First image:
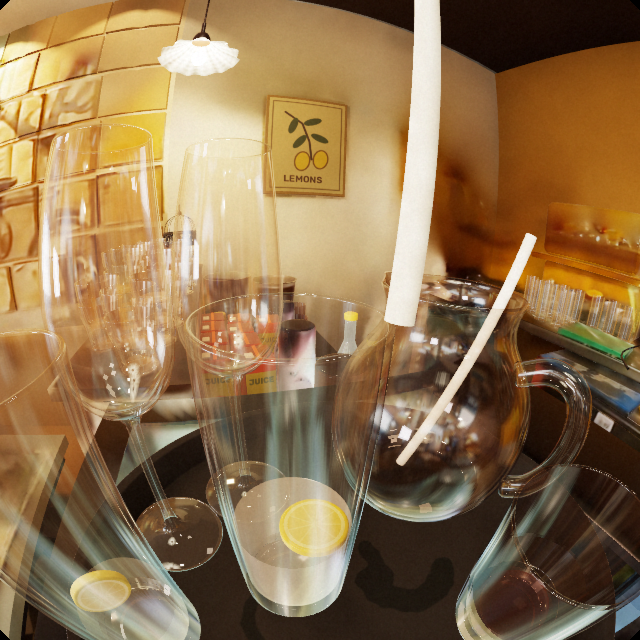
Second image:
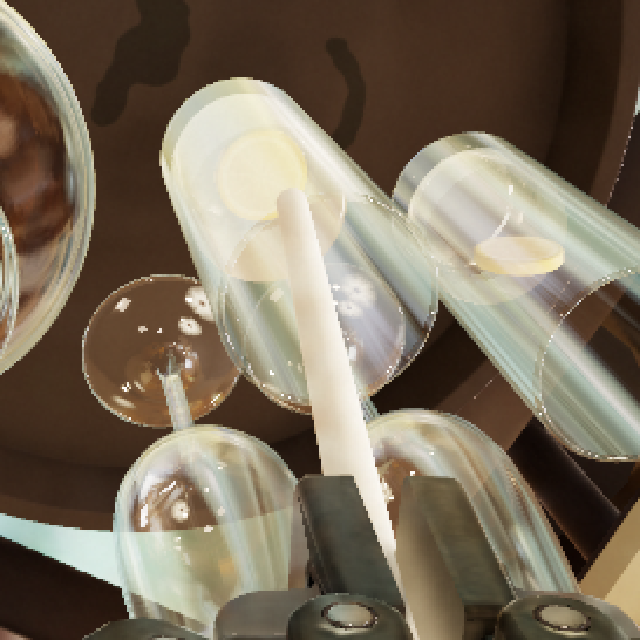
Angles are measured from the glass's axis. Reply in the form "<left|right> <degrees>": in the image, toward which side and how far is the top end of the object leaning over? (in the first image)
right 5

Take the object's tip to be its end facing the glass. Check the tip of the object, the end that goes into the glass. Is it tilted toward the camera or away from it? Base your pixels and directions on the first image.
Toward the camera

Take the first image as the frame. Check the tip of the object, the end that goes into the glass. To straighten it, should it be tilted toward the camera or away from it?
Away from it

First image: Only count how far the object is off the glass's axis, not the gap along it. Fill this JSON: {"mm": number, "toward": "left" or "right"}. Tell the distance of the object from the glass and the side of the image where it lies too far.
{"mm": 30, "toward": "right"}

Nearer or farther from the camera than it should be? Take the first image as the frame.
nearer

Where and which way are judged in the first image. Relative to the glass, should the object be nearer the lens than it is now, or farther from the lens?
Farther

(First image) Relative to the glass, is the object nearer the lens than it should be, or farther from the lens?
Nearer
